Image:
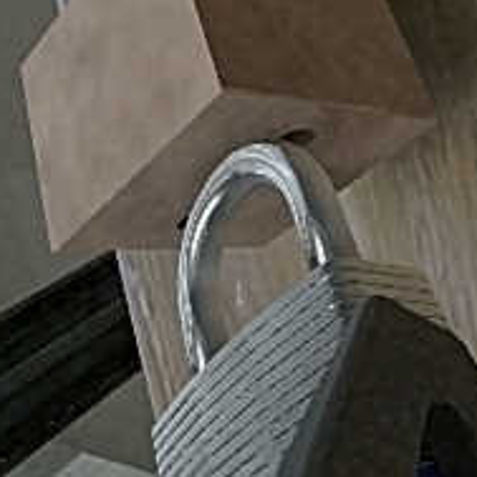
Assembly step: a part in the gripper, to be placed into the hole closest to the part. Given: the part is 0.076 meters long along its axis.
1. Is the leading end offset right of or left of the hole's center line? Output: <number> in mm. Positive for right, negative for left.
-1.9

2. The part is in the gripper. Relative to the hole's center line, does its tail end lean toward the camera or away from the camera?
Toward

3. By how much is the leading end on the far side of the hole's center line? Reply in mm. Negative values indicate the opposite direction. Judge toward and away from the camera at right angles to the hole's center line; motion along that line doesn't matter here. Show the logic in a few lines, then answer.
Leading end at (226, 166), hole at (242, 183)
Gap along the axis ≈ 2.1 mm
Pushed straight in, it lands at (223, 156)
Its miss has a component of 31.5 px toward the camera
Scale that way ≈ 2.04 px/mm
Offset = 31.5 / 2.04 = 15.4 mm
Answer: -15.4
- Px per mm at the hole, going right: 4.9
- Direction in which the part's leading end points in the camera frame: [-0.26, -0.68, 0.68]
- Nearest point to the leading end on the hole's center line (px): (244, 192)
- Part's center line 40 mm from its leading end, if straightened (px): (291, 383)
